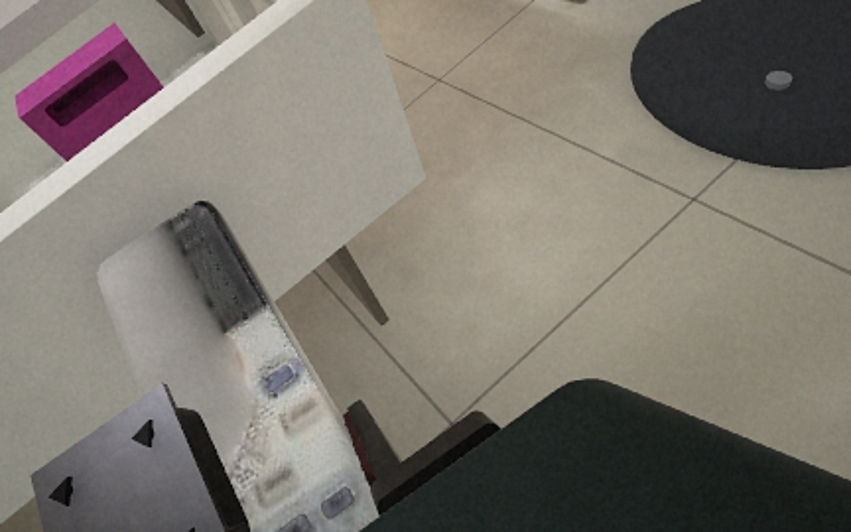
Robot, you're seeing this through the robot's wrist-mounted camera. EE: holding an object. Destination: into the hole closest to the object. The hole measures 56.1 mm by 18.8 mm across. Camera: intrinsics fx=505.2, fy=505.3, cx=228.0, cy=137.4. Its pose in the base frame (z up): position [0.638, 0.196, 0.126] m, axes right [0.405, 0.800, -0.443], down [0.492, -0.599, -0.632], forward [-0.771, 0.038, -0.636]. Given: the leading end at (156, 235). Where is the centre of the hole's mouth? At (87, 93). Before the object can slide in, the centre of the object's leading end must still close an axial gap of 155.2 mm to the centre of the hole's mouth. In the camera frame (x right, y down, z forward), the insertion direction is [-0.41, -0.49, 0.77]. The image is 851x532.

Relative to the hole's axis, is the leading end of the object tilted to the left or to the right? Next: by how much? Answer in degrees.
Left, 1 degree
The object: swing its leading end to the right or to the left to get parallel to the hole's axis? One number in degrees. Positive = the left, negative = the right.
-1
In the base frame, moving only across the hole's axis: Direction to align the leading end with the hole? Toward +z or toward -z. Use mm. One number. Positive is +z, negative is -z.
-8.6
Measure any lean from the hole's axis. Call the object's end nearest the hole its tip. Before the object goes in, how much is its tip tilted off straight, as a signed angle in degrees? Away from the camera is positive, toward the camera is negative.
-18°
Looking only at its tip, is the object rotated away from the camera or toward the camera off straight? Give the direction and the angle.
Toward the camera, 18°
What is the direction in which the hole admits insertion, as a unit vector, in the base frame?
[-1.00, 0.00, 0.00]
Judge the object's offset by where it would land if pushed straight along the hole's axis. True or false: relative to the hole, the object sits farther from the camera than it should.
False
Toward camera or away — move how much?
9.6 mm away from the camera.
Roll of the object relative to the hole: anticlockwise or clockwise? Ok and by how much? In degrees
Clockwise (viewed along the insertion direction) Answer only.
Clockwise, 2 degrees
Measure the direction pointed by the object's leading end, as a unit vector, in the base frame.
[-0.95, 0.07, 0.29]
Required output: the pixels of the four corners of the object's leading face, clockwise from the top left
(96, 262), (198, 195), (211, 209), (115, 272)
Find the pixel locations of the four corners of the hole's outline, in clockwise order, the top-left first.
(42, 110), (113, 57), (130, 78), (62, 128)
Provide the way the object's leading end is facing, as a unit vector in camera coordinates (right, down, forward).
[-0.46, -0.70, 0.55]
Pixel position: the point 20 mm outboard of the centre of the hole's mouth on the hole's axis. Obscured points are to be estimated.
(93, 107)
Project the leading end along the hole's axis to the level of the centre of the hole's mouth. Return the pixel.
(84, 80)
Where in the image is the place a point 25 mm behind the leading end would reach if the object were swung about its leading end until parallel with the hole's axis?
(176, 278)
